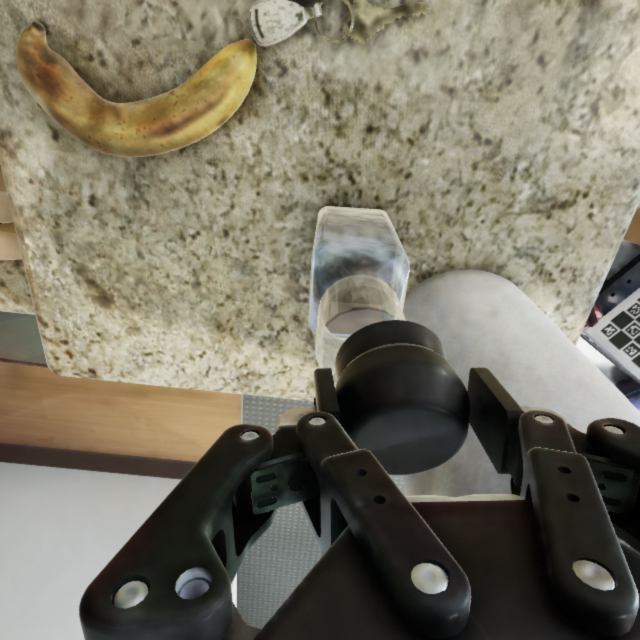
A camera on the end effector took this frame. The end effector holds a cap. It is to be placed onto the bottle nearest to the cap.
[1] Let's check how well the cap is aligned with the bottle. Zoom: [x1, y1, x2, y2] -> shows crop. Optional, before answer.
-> [240, 240, 530, 530]
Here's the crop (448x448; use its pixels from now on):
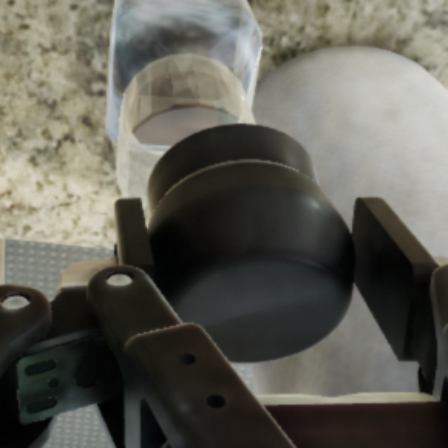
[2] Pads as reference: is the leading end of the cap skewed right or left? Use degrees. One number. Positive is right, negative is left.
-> 0
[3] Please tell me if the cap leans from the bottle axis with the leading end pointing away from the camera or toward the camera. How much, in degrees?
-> 11° toward
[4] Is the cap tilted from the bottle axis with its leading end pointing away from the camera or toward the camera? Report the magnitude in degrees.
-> 11° toward
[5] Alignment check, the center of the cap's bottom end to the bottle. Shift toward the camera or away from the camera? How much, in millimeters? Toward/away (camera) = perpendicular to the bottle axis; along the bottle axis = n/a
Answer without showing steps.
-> 3.1 mm toward
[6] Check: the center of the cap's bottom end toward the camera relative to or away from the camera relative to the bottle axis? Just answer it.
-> Away
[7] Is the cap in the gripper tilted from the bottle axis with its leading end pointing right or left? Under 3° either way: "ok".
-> ok
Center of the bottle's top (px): (191, 173)
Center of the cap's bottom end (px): (230, 188)
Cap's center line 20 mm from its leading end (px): (241, 242)
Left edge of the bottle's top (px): (118, 184)
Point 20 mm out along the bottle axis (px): (195, 213)
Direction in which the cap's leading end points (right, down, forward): [-0.02, -0.62, 0.79]
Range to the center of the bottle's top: 19.2 cm
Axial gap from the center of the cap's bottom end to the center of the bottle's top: 6.3 mm
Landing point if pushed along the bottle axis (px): (228, 177)
